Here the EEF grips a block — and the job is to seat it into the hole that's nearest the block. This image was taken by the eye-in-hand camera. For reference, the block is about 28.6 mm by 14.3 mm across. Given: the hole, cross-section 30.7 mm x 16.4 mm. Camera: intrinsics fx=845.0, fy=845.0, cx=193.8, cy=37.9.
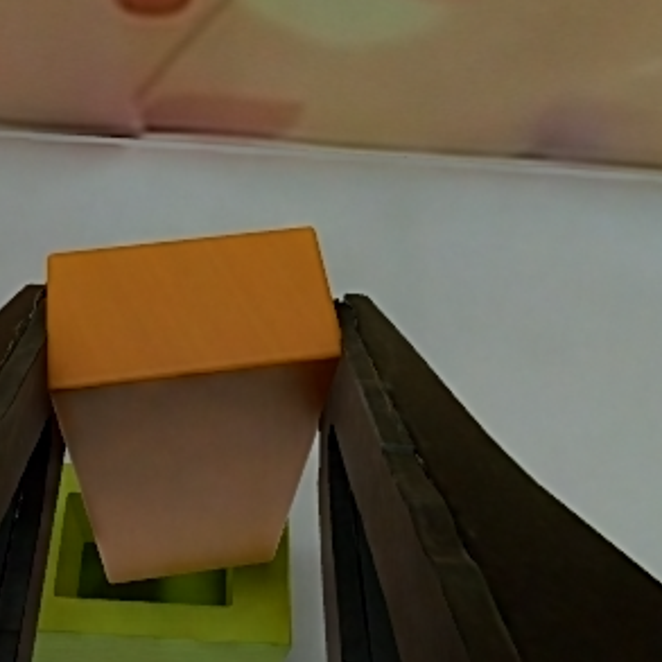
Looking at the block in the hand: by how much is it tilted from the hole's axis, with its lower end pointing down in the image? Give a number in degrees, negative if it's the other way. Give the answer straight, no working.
-1

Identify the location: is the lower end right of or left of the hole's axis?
right

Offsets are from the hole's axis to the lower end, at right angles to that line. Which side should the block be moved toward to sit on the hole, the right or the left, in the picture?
left

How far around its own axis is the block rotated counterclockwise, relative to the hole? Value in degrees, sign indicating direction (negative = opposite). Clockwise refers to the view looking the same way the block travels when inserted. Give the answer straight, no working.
10

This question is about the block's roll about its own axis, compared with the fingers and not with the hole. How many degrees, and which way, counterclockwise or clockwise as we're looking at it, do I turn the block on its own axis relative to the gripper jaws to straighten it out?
10 degrees clockwise

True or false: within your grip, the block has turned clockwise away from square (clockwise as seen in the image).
False

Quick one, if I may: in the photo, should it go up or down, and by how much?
Down, 3 mm

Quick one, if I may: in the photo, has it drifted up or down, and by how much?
Up, 3 mm

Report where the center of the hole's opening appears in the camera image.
x=146, y=547

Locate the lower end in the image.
x=187, y=526

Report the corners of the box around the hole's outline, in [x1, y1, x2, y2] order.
[52, 491, 234, 607]

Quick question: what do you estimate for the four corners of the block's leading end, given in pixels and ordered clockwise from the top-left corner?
x=104, y=493, x=259, y=472, x=274, y=561, x=108, y=585

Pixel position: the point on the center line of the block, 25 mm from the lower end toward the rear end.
x=187, y=485

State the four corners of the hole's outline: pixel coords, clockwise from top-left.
x=67, y=491, x=234, y=500, x=232, y=607, x=52, y=596

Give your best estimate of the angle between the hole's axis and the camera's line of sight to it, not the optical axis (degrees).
13

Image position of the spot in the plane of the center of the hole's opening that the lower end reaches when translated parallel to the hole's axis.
x=187, y=530

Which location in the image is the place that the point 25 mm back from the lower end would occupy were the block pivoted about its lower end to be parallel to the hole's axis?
x=187, y=482
